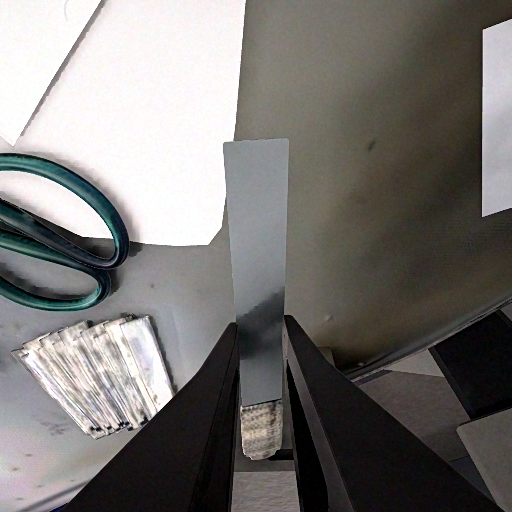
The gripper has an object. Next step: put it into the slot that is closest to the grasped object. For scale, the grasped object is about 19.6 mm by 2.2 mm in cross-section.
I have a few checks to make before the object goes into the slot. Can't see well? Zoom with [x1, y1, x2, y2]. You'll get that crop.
[190, 352, 350, 512]
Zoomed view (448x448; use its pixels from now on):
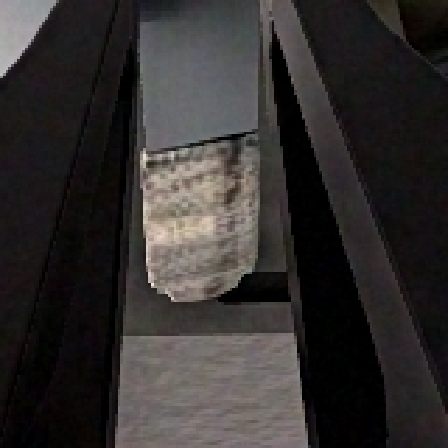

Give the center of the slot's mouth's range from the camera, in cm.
19.8 cm

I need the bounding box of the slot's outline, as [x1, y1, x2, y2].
[214, 270, 335, 304]

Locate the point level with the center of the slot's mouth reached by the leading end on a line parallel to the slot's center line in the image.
(205, 325)

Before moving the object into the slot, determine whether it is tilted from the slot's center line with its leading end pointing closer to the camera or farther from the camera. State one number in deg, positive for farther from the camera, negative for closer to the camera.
-1

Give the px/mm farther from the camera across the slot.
5.6

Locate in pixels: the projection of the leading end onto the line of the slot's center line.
(276, 254)

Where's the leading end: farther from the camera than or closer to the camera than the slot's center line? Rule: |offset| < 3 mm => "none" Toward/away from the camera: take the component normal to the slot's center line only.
closer

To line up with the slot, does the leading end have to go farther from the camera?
yes

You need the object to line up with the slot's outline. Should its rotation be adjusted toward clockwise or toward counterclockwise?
It should be adjusted toward clockwise.

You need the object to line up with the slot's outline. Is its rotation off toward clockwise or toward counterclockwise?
It's off toward counterclockwise.

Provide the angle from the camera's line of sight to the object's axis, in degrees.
27

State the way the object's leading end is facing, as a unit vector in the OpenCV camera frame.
[0.02, 0.86, 0.51]

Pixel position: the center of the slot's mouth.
(275, 287)

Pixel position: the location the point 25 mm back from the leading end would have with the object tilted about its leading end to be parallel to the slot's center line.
(200, 214)

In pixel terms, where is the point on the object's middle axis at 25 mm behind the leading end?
(202, 211)

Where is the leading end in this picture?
(204, 293)
